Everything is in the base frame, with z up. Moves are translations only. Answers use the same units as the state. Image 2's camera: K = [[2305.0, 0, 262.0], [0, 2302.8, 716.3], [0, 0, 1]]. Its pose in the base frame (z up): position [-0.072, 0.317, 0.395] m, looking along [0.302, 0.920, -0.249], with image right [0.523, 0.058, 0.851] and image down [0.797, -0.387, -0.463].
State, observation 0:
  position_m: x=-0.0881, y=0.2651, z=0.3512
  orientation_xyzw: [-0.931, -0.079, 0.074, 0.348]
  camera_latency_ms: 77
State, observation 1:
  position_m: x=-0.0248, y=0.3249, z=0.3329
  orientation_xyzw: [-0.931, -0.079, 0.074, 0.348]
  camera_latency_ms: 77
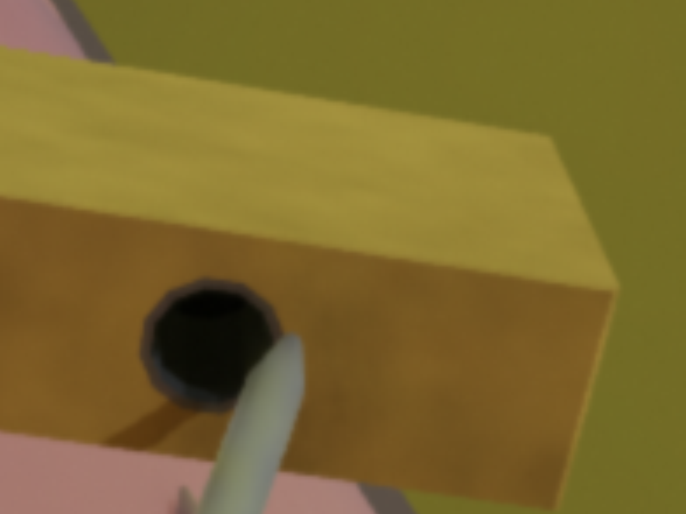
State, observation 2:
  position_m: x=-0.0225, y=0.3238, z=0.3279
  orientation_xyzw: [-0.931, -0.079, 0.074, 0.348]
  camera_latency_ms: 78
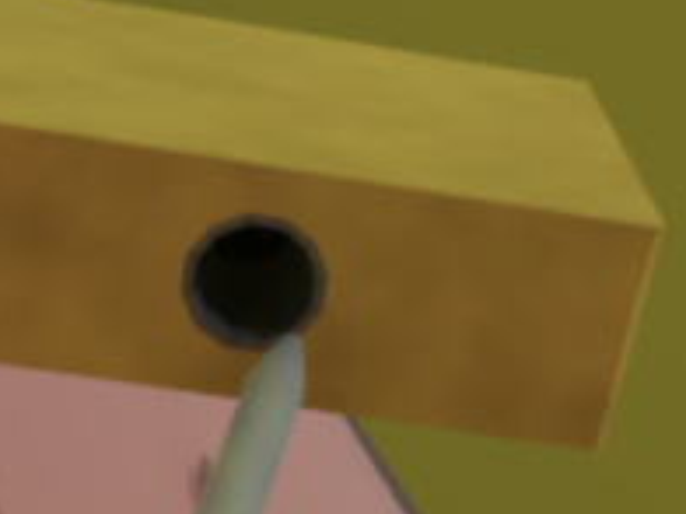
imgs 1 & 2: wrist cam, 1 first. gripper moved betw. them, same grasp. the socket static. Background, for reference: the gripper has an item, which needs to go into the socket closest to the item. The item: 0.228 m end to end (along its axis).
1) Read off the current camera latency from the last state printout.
78 ms
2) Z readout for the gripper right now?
0.3279
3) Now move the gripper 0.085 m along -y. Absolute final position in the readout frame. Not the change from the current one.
x=-0.0225, y=0.2388, z=0.3279
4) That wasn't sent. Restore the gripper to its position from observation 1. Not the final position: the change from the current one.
x=-0.0023, y=0.0011, z=0.0050
